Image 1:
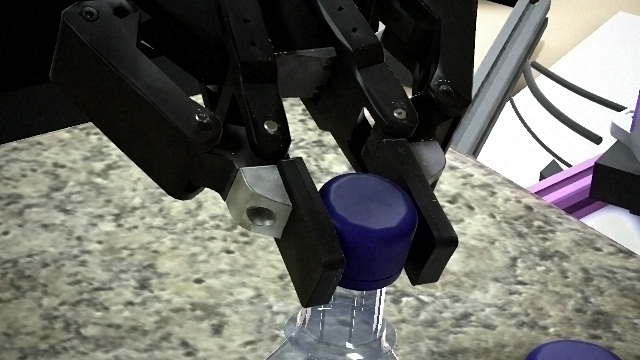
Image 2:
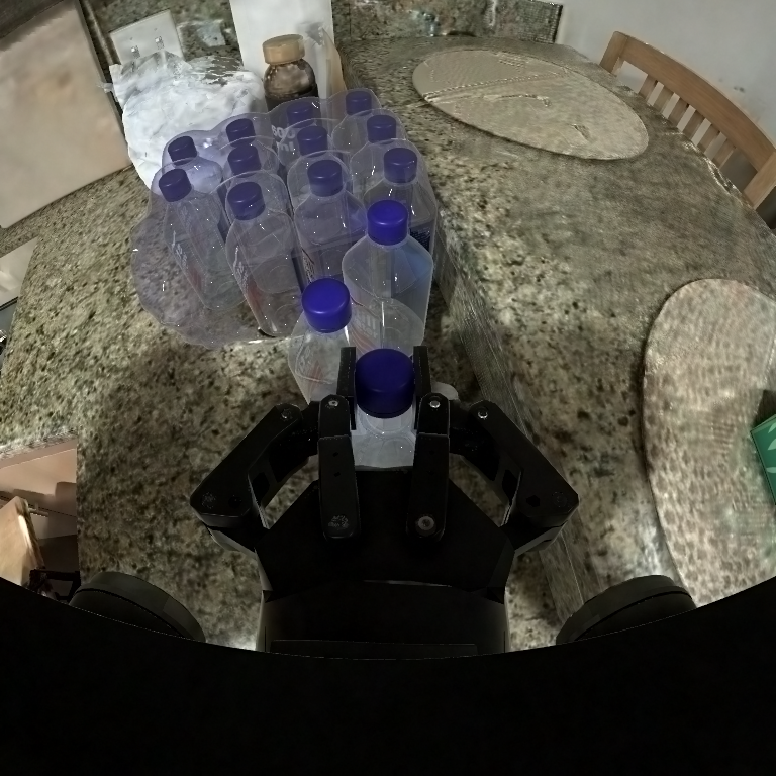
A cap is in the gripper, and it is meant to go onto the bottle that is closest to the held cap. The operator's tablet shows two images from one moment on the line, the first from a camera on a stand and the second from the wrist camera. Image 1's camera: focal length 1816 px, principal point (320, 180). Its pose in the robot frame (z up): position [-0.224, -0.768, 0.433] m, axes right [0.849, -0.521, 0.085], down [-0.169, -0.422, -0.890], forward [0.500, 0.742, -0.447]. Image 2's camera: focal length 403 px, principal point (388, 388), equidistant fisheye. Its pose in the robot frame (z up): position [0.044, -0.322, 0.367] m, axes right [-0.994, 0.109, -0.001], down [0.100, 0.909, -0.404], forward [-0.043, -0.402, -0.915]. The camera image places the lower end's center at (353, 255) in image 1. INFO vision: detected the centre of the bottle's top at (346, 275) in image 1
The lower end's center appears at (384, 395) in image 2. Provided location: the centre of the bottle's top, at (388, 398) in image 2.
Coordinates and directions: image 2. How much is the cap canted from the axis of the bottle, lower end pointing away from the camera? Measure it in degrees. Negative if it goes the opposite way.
-16
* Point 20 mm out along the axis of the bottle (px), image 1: (353, 214)
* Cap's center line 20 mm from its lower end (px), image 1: (368, 203)
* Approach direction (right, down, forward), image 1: [-0.09, 0.89, 0.45]
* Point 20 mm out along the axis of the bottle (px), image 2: (388, 382)
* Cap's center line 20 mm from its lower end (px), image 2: (384, 367)
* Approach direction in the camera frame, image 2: [0.00, 0.40, 0.91]
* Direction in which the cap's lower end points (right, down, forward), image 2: [0.01, 0.64, 0.77]
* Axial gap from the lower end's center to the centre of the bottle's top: 6.2 mm
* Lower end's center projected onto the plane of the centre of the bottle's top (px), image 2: (385, 399)
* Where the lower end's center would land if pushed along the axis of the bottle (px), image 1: (351, 274)
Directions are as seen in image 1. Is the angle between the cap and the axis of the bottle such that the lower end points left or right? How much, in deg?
Left, 8°
